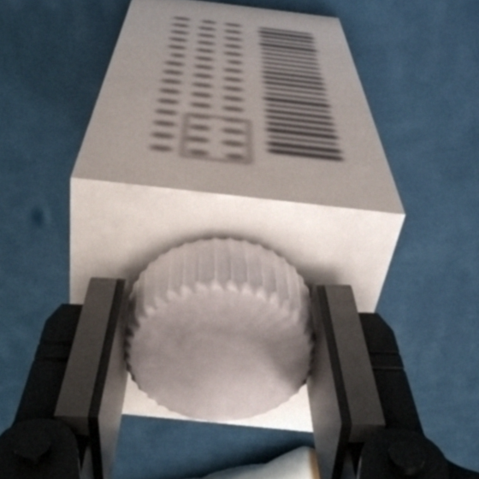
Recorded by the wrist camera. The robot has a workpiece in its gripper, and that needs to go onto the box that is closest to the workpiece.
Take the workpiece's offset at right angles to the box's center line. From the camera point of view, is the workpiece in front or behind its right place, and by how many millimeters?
In front, 5.1 mm
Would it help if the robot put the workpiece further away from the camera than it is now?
Yes
